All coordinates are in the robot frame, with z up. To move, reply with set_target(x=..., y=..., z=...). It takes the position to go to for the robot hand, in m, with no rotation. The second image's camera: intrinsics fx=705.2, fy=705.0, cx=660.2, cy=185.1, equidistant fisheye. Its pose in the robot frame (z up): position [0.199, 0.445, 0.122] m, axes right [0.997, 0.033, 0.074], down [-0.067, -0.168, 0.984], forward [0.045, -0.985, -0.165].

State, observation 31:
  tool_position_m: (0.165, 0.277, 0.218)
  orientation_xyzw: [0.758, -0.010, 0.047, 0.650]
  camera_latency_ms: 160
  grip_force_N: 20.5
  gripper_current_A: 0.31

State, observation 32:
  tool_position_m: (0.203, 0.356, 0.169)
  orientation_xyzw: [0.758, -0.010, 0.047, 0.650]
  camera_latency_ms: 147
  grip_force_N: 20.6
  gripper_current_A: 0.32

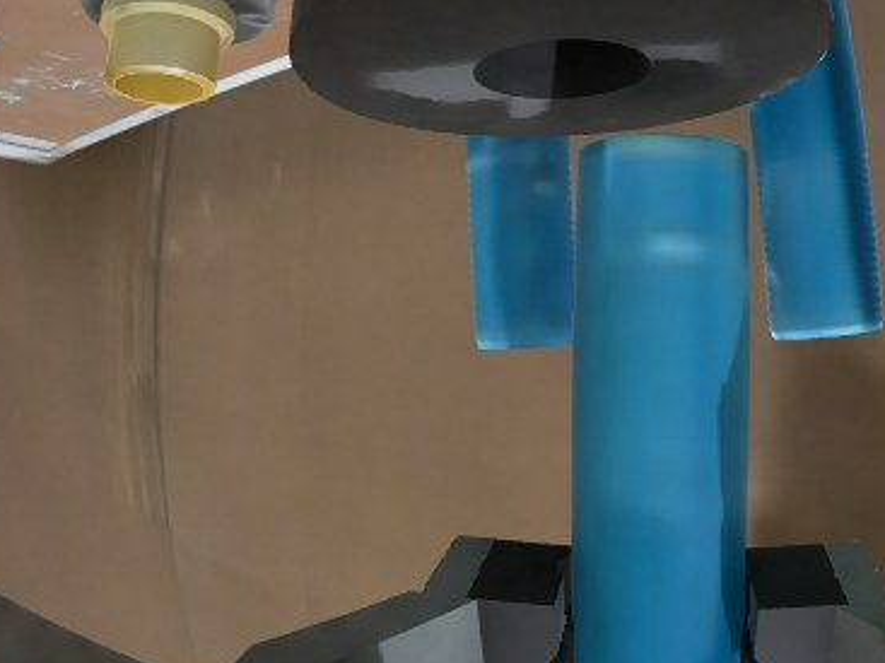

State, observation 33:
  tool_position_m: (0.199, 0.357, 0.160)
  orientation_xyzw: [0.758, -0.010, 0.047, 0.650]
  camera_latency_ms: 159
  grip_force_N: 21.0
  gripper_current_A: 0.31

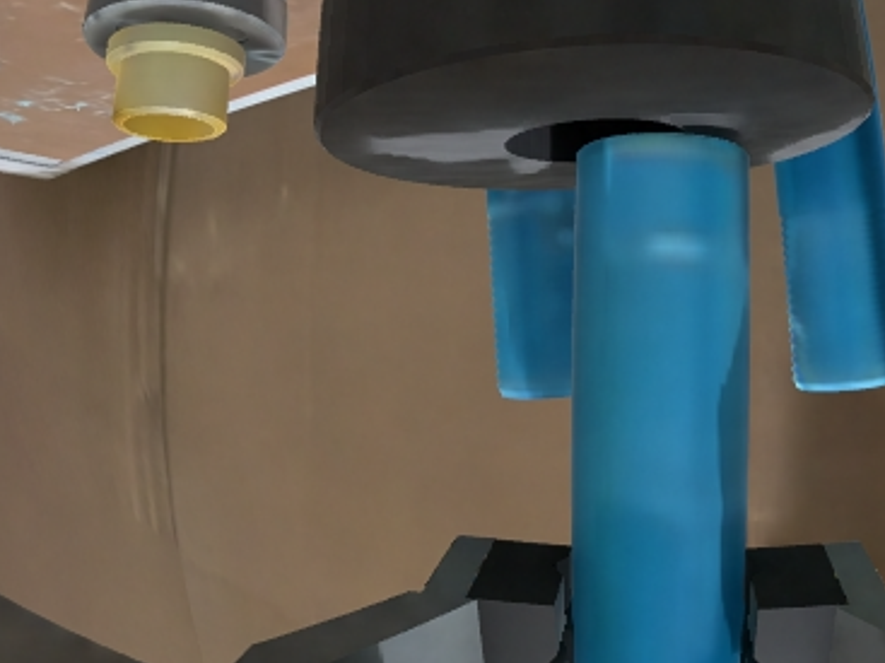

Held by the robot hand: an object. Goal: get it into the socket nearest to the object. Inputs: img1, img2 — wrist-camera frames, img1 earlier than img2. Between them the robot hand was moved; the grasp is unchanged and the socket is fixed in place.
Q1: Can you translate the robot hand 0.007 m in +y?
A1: set_target(x=0.199, y=0.364, z=0.160)
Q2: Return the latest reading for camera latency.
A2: 159 ms
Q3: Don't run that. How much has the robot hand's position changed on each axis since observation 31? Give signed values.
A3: (0.034, 0.080, -0.058)
